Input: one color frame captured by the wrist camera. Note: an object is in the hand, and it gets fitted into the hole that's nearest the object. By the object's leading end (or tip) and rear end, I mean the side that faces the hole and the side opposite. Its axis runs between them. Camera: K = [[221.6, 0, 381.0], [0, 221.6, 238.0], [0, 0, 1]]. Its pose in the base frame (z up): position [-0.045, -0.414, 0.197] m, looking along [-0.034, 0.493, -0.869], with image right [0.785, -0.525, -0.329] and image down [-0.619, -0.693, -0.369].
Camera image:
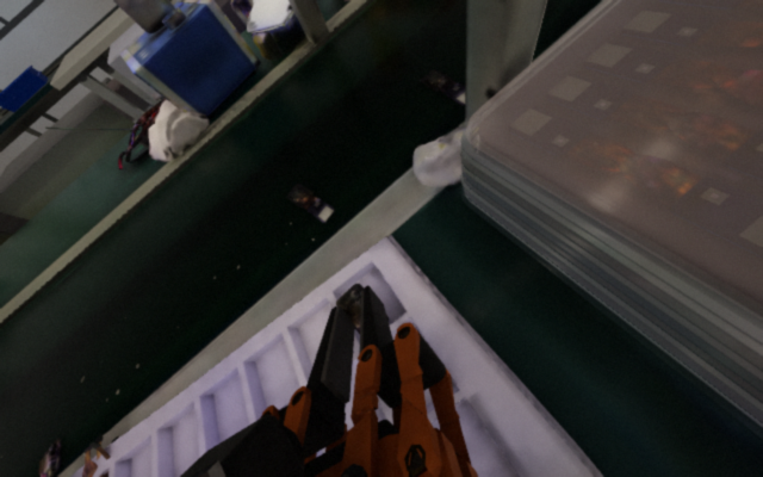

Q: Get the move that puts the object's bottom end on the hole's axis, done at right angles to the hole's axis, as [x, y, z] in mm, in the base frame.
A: [3.7, 9.0, 0.0]
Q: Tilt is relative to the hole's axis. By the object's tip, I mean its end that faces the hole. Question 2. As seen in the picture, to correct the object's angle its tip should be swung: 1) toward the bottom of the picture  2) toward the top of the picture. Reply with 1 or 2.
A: 1
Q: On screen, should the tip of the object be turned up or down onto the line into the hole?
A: down
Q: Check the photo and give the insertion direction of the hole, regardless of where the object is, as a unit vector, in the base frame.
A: [0.00, 0.00, -1.00]
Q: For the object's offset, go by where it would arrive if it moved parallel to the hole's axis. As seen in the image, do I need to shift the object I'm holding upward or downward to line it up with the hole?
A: upward
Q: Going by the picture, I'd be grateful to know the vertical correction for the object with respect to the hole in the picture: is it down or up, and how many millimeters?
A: Up, 8.7 mm
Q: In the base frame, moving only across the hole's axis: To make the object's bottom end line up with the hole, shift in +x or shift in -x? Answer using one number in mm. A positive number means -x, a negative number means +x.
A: -3.7
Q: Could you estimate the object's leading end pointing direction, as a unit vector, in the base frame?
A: [0.05, 0.36, -0.93]
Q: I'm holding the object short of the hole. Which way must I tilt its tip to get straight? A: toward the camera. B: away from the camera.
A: A
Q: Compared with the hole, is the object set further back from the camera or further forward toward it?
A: Further forward
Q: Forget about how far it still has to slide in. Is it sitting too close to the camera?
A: Yes
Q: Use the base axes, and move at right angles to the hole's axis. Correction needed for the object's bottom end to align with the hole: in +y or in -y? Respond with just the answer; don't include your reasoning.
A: +y
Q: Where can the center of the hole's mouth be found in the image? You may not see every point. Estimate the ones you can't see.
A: [366, 300]
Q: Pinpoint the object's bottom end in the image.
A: [362, 311]
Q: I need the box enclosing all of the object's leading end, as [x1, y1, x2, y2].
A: [334, 281, 391, 341]
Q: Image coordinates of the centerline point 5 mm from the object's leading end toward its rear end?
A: [360, 312]
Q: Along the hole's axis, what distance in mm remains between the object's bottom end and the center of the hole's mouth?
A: Unclear from this far: probably 2 to 23 mm. A closer look would settle it.
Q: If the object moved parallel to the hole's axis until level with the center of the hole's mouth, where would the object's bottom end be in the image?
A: [368, 312]
